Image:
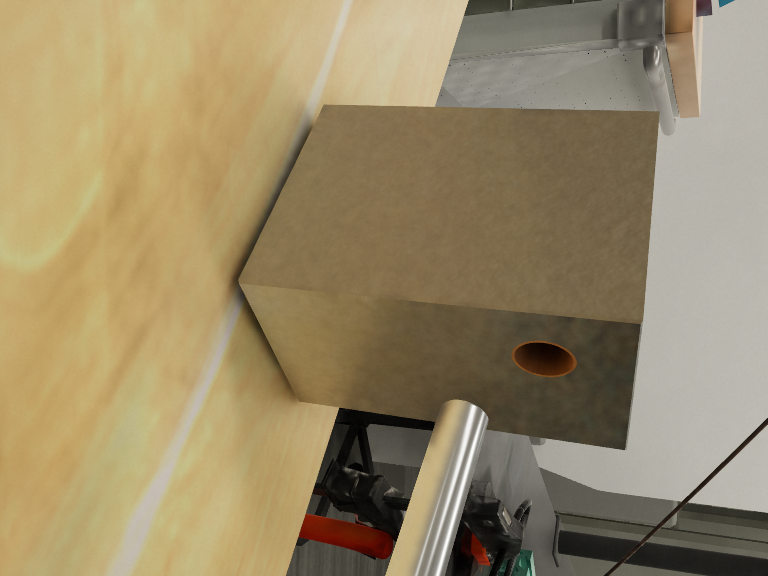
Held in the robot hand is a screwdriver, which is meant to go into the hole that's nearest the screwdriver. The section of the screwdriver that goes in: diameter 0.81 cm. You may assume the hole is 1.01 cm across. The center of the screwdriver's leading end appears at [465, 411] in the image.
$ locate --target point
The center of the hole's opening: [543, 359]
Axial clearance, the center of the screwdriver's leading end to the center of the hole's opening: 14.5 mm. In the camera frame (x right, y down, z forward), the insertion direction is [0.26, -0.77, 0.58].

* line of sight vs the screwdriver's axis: 62°
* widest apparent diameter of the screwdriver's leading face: 50 px
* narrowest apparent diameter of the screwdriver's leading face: 22 px
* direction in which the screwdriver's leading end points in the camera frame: [0.32, -0.76, 0.56]
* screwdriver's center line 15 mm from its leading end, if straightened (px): [445, 497]
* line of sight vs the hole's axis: 57°
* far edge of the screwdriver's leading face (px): [464, 422]
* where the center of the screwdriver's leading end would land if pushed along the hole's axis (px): [482, 339]
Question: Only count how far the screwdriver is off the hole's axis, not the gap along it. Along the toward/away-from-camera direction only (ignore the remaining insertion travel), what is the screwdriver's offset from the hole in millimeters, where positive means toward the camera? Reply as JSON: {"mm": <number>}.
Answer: {"mm": 2.3}
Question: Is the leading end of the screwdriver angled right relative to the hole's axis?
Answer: yes
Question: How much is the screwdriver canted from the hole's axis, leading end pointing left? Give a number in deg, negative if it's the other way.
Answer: -4
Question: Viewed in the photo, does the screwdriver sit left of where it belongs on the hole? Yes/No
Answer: Yes
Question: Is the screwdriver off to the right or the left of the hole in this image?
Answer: The left
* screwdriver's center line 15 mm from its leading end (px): [439, 496]
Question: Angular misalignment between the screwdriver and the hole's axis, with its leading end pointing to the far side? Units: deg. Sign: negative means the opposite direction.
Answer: -1
